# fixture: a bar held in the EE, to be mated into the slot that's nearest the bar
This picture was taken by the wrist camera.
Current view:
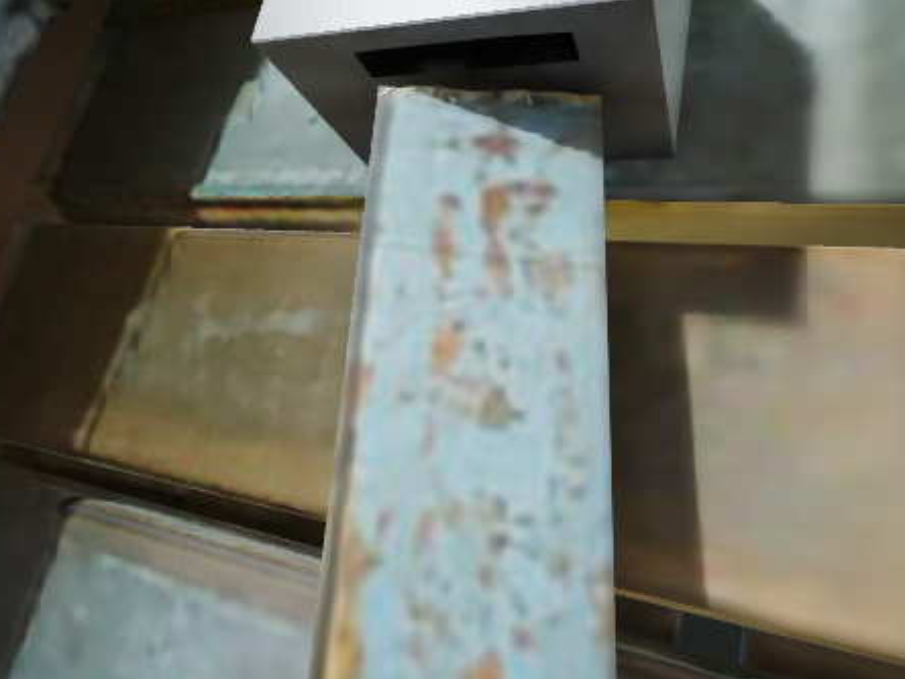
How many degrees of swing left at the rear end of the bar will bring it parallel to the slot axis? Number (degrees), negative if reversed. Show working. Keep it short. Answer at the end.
Leading end at (488, 96)
50 mm back along its center line: (476, 341)
If it were straight, that would be at (438, 342)
The difference has a component of 36.1 px right
At about 5.83 px/mm, that's 36.1 / 5.83 = 6.2 mm
Its rear end leans asin(6.2 / 50) = 7° that way, so its leading end points left
Answer: +7
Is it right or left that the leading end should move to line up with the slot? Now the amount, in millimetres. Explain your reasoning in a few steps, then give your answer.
Leading end at (488, 96), slot at (461, 56)
Gap along the axis ≈ 4.0 mm
Pushed straight in, it lands at (492, 79)
Its miss has a component of 34.7 px right
Scale that way ≈ 5.17 px/mm
Offset = 34.7 / 5.17 = 6.7 mm
Answer: left, 6.7 mm
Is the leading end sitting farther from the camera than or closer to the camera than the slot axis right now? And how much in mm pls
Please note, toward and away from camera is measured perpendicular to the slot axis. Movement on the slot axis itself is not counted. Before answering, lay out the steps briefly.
Leading end at (488, 96), slot at (461, 56)
Gap along the axis ≈ 4.0 mm
Pushed straight in, it lands at (492, 79)
Its miss has a component of 16.5 px farther from the camera
Scale that way ≈ 3.16 px/mm
Offset = 16.5 / 3.16 = 5.2 mm
Answer: farther, 5.2 mm
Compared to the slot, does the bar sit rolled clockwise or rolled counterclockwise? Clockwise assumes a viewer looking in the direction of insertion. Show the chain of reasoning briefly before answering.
Across its leading end, its midline runs from (380, 93) to (598, 100)
Matched to the slot, that would run from (390, 115) to (598, 75)
So it's rolled about 20° clockwise
Answer: clockwise
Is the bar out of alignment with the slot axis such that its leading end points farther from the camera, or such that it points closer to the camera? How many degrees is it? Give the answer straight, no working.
farther, 5°
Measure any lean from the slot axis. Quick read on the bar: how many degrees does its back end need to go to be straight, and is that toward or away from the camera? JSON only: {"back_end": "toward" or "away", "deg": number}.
{"back_end": "away", "deg": 5}
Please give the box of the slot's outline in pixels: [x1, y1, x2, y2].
[354, 32, 580, 77]
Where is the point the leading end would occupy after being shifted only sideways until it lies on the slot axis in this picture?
(457, 74)
